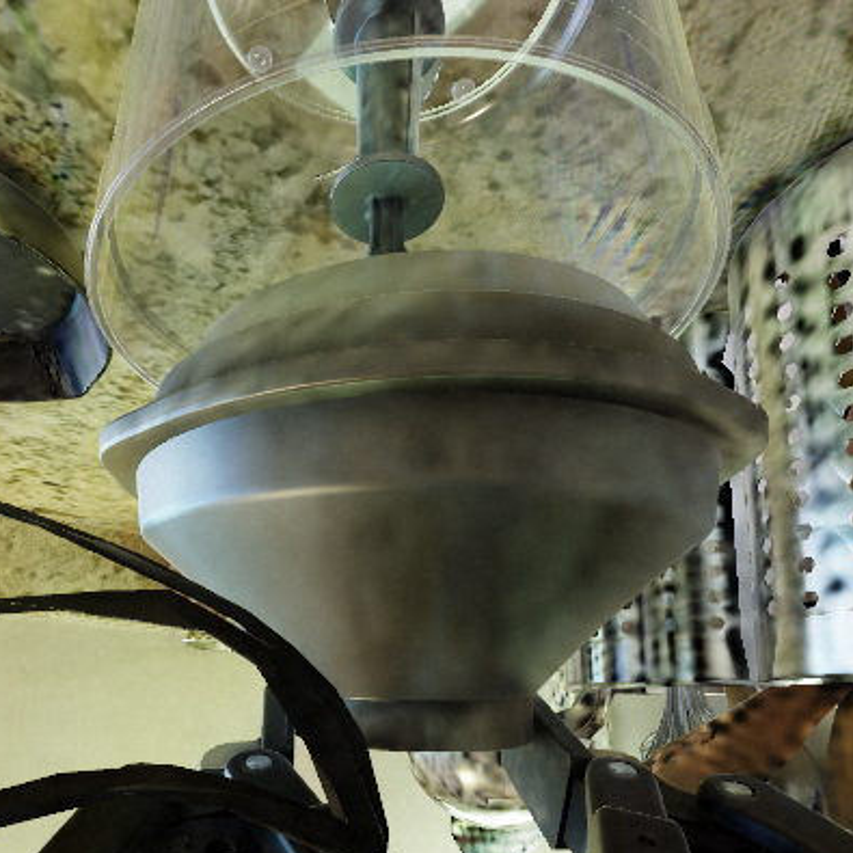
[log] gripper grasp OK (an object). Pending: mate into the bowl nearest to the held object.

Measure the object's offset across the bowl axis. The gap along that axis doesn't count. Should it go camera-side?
Yes.

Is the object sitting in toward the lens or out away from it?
out

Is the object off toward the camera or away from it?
away

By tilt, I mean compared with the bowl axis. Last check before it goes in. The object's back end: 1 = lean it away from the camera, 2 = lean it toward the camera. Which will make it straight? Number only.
2

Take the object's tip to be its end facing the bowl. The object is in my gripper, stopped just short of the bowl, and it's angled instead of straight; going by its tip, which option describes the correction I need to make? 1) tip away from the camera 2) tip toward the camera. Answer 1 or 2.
1

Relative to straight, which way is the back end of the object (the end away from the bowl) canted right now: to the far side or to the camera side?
Far side

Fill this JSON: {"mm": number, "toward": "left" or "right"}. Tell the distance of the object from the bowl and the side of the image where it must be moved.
{"mm": 5.4, "toward": "left"}
